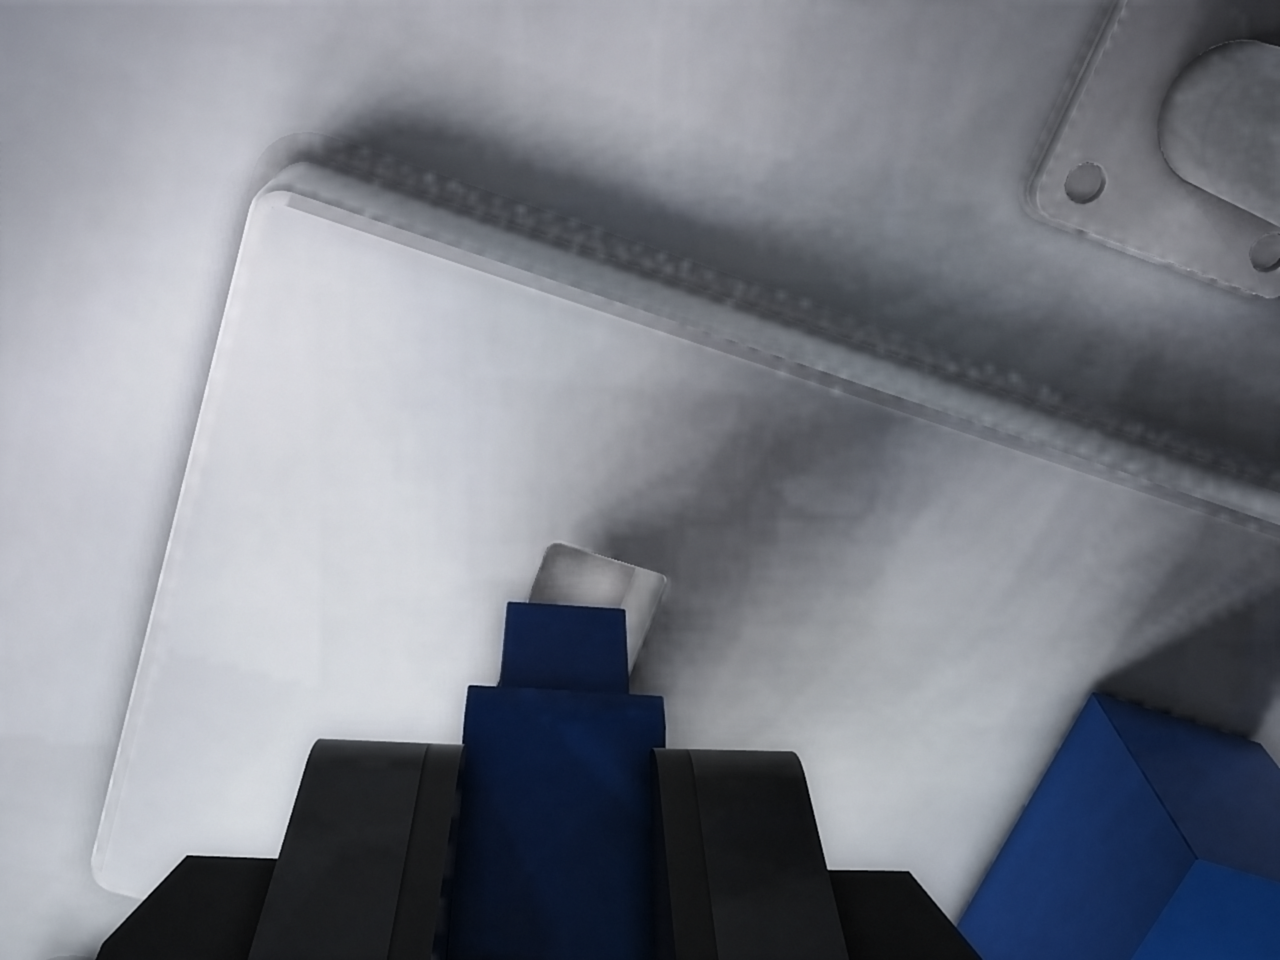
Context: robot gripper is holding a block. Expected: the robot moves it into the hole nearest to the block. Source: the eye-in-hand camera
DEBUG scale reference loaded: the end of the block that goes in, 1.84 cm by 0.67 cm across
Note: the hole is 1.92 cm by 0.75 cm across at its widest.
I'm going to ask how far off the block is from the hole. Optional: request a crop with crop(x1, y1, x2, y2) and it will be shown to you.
crop(210, 260, 910, 960)
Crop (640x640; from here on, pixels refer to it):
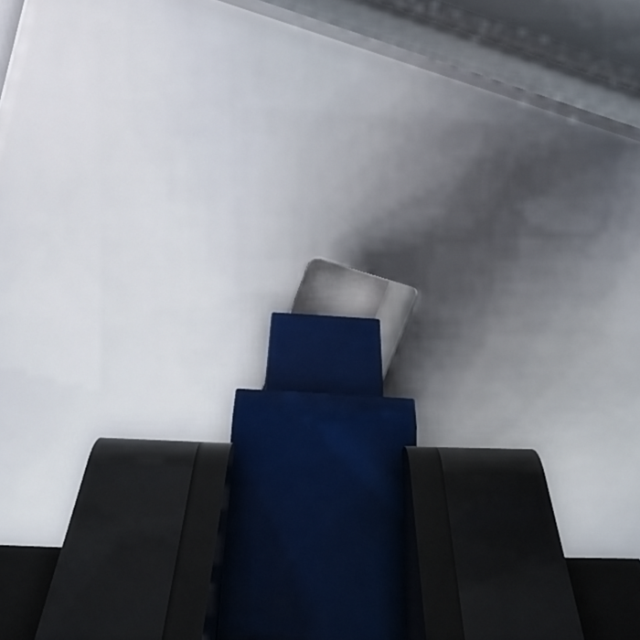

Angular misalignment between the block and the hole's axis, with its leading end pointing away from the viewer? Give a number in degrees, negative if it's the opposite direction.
-5

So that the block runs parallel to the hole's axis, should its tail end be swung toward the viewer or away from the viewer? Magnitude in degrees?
5° toward

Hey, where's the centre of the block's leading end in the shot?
[315, 432]

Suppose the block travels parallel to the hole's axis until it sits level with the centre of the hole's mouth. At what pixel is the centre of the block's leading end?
[316, 399]

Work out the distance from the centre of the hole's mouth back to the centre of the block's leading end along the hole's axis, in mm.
3.9

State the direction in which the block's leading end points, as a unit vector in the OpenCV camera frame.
[-0.04, -0.49, 0.87]

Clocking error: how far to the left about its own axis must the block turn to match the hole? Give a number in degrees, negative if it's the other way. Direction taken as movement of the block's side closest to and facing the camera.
-13

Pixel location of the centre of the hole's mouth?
[317, 395]

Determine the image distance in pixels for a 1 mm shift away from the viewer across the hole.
12.5

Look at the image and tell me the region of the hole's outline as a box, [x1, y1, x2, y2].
[226, 260, 414, 517]

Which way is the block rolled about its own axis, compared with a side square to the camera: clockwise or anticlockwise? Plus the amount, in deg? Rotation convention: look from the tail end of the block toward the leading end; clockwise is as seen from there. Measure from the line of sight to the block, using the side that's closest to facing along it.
3° clockwise

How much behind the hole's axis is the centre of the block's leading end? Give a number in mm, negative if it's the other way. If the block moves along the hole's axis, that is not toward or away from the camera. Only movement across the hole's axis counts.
+0.3

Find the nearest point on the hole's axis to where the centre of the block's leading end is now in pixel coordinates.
[315, 428]
